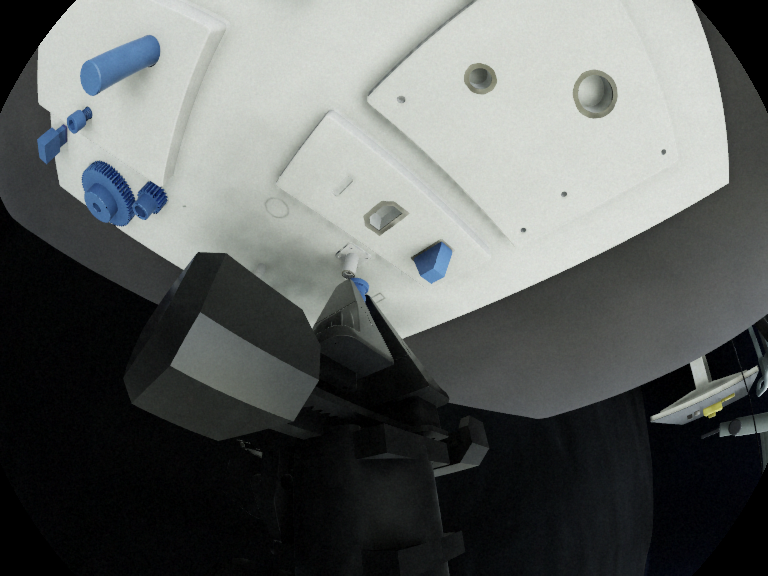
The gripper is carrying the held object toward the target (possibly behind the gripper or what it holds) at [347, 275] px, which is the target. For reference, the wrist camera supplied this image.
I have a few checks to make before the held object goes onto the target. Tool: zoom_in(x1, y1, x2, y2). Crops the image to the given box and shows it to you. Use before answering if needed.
zoom_in(310, 240, 410, 340)
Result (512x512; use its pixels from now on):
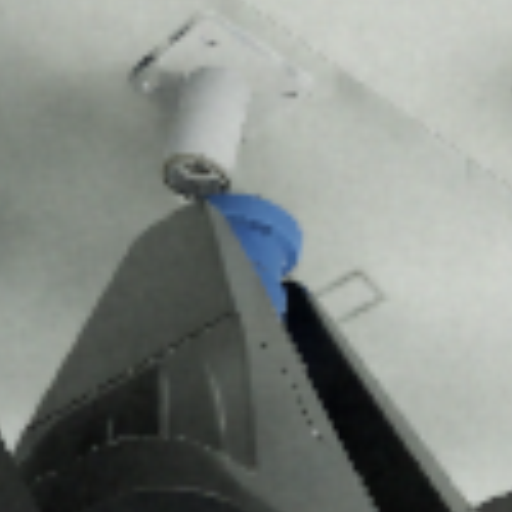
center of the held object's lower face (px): (244, 227)
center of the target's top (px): (194, 179)
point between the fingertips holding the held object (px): (236, 262)
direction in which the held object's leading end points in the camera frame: [0.14, -0.81, 0.57]
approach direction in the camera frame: [0.13, -0.80, 0.59]
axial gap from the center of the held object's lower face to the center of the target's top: 3.1 mm
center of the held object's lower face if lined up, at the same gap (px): (188, 200)
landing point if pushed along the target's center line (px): (249, 206)
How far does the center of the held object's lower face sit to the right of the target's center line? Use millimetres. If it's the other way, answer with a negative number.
7.3
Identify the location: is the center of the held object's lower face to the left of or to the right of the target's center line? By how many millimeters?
right, 7.3 mm
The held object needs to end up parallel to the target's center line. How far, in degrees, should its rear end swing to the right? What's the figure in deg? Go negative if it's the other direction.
0
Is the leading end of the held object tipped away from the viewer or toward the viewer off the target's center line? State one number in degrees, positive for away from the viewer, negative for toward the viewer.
-2
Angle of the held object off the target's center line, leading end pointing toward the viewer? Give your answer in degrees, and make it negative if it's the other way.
2
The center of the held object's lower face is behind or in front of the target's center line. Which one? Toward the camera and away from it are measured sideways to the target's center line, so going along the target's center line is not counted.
behind
